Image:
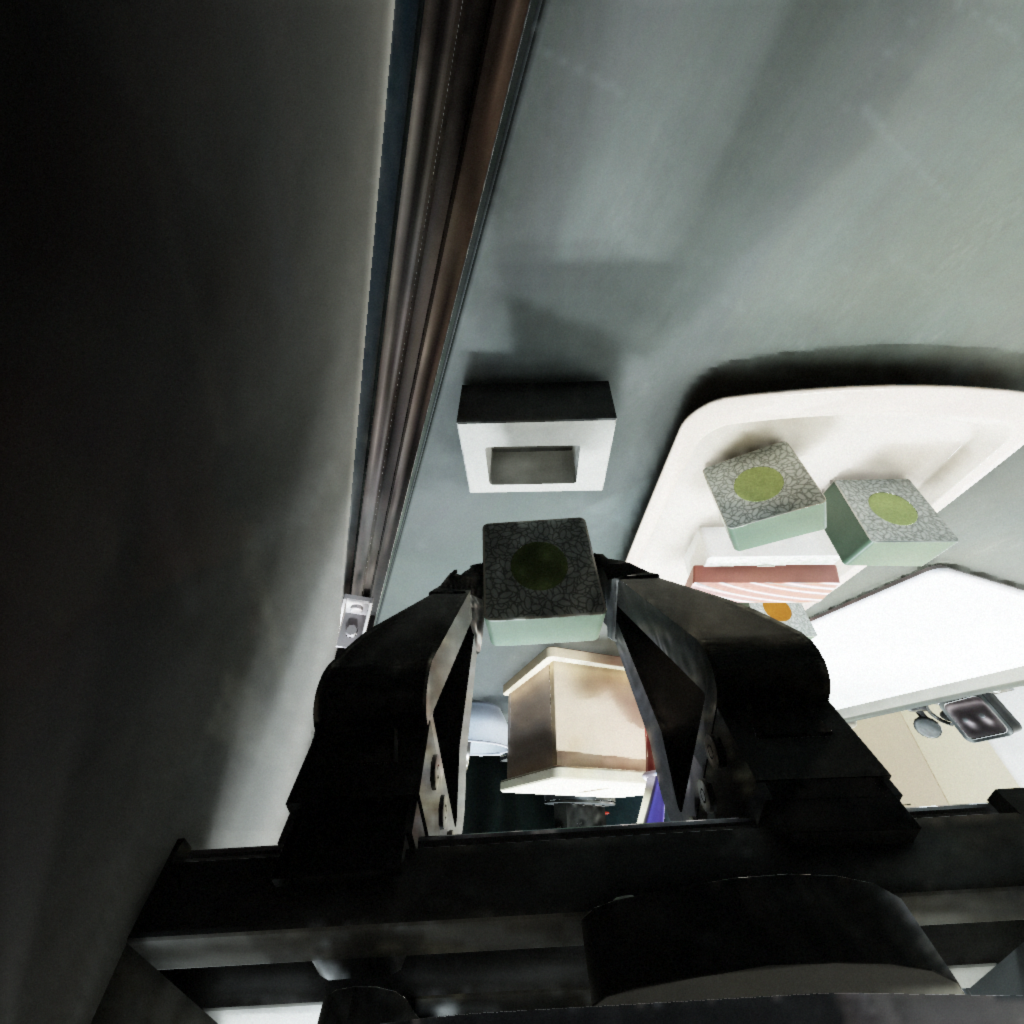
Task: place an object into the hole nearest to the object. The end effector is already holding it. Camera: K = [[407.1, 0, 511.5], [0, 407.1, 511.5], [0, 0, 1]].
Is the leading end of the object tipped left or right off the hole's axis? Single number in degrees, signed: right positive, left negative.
-3
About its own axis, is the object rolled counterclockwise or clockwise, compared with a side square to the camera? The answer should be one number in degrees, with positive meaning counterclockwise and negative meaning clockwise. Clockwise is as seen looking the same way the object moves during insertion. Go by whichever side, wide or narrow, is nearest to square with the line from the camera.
-2
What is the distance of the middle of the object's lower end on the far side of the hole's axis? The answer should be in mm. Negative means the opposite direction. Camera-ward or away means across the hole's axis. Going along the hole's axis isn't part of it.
2
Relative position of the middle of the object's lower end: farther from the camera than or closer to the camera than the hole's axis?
Farther
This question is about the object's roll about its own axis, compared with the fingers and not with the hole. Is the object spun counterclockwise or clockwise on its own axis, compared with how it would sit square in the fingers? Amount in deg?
Counterclockwise, 1 degree
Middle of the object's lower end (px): [533, 535]
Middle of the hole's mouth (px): [532, 466]
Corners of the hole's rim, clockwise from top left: [484, 447], [580, 445], [575, 483], [489, 484]
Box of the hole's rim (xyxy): [484, 445, 580, 484]
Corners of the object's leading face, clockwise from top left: [482, 522], [584, 515], [580, 547], [488, 553]
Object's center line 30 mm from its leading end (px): [540, 610]
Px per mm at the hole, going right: 2.4
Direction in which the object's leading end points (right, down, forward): [-0.04, -0.79, 0.62]
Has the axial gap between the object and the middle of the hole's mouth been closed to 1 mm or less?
No
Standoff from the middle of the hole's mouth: 34 mm
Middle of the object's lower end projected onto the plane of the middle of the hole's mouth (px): [532, 470]
